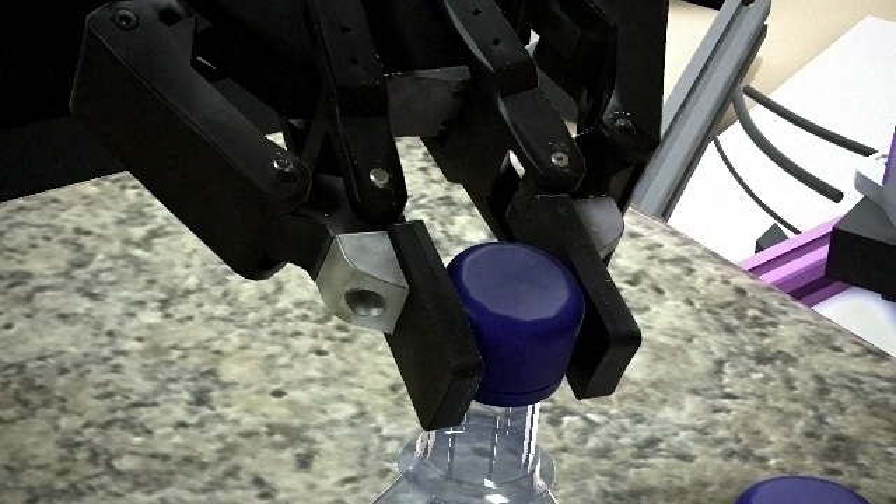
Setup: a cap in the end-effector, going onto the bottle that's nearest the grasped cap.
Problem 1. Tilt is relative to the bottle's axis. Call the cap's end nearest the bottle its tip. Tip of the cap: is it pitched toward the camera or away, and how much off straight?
Away, 13.7°
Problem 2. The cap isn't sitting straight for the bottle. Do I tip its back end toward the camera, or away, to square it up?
Away
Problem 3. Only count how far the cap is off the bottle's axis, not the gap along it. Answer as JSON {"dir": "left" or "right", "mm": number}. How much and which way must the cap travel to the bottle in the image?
{"dir": "left", "mm": 1.2}
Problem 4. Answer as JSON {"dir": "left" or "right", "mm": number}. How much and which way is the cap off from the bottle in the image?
{"dir": "right", "mm": 1.2}
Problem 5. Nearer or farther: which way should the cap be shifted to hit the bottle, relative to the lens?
Nearer
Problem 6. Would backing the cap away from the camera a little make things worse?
Yes
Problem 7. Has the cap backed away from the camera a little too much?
Yes
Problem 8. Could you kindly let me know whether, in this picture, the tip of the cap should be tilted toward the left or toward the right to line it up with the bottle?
The tip should be tilted toward the right.
